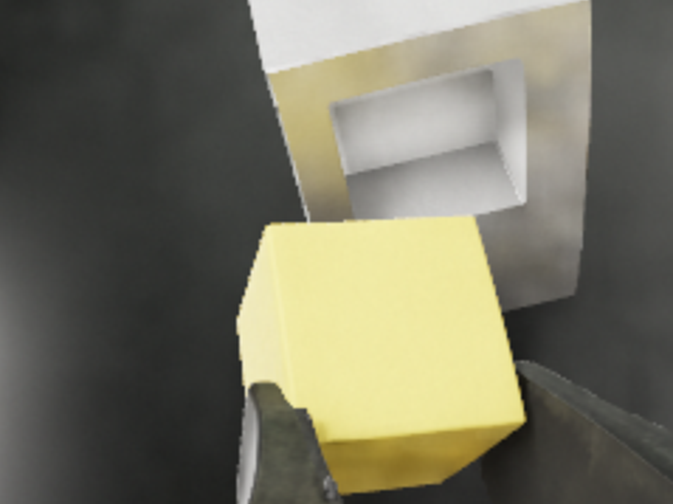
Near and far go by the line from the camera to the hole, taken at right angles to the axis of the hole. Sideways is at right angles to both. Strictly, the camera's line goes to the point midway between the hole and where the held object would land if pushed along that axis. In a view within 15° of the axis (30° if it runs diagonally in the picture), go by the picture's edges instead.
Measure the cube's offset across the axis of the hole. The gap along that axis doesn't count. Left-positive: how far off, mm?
21.4 mm
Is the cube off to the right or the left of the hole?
It's off to the left.
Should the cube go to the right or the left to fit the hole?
It should go to the right.
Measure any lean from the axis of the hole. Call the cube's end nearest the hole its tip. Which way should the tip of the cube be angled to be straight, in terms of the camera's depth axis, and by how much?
Away from the camera, 15.4°
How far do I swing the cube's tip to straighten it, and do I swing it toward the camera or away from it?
15.4°, away from the camera
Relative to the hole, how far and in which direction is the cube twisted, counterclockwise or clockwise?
It's twisted 20.0° clockwise.
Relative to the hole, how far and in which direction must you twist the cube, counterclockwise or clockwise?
Twist it 20.0° counterclockwise.
